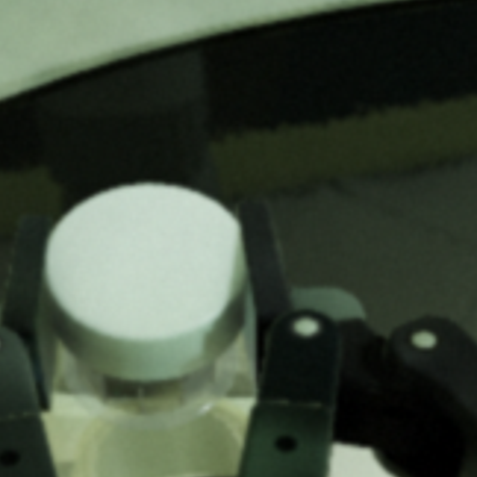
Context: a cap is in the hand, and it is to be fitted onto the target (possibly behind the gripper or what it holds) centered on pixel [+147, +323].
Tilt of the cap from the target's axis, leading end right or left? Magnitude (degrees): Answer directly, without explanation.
0°

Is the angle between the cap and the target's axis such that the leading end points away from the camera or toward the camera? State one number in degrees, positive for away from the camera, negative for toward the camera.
1

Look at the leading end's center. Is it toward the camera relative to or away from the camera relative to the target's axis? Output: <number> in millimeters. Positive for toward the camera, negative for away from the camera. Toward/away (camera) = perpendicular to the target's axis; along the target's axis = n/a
5

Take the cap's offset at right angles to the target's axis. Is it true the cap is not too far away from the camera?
Yes

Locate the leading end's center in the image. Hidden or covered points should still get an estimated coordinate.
x=148, y=298

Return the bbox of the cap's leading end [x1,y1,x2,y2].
[49, 226, 249, 381]

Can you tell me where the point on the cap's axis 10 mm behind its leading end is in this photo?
x=146, y=266

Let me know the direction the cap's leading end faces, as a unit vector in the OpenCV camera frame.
[0.04, 0.79, 0.62]

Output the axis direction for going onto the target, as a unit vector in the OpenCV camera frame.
[0.05, 0.79, 0.61]

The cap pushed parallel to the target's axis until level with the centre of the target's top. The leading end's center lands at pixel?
x=151, y=340

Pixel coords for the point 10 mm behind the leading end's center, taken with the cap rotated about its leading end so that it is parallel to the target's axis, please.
x=146, y=266
